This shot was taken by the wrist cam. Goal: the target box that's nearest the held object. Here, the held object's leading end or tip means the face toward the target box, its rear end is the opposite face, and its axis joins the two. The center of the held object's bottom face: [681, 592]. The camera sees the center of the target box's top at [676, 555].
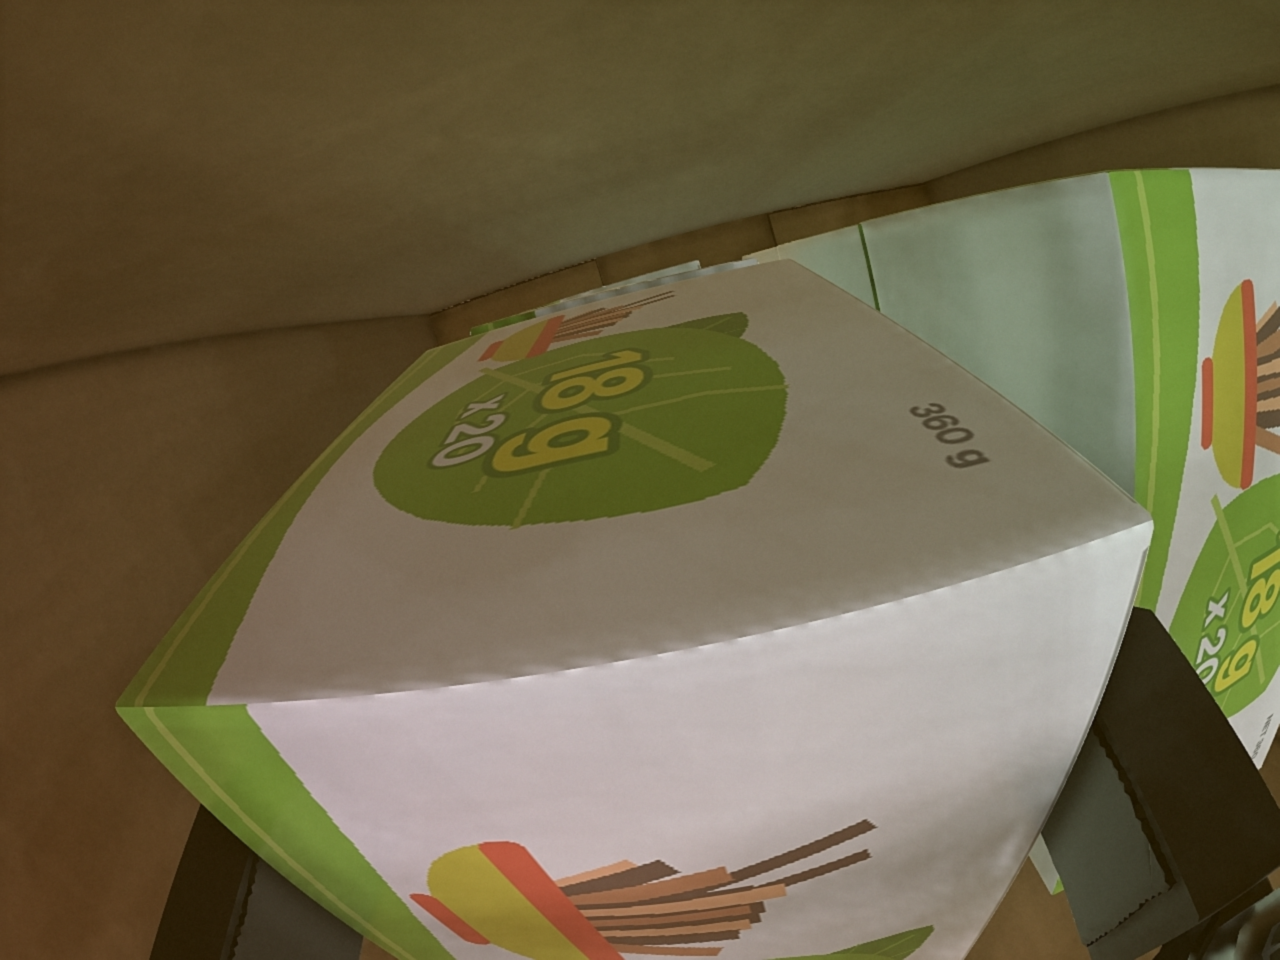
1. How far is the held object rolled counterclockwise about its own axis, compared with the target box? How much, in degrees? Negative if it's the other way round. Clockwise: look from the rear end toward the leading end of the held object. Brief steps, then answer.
Across its leading end, its midline runs from [537, 619] to [831, 558]
Matched to the target box, that would run from [536, 618] to [831, 559]
So it's rolled about 0°
Answer: 0

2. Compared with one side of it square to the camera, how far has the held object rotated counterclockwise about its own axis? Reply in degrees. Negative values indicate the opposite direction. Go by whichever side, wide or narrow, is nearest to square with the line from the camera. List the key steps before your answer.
Across its leading end, its midline runs from [537, 619] to [831, 558]
Square to the camera, that would run from [531, 605] to [831, 574]
So it's rolled about 7° counterclockwise
Answer: +7

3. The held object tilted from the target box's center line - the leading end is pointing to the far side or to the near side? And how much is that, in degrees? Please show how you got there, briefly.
If it were straight, the held object would be seen about 28° from end-on
It's seen about 39° from end-on
Its rear end leans 39 - 28 = 11° to the far side, so its leading end points to the near side
Answer: near side, 11°

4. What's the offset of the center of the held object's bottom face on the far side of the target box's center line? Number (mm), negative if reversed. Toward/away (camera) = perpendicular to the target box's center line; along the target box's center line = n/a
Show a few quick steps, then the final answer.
Leading end at [681, 592], target box at [676, 555]
Gap along the axis ≈ 19.5 mm
Pushed straight on, it lands at [676, 557]
Its miss has a component of 2.1 px to the far side
Scale that way ≈ 3.44 px/mm
Offset = 2.1 / 3.44 = 0.6 mm
Answer: +0.6

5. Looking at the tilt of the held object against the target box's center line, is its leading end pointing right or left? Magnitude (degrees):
right, 1°
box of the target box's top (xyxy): [466, 255, 832, 766]
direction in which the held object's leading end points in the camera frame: [-0.01, -0.47, 0.88]
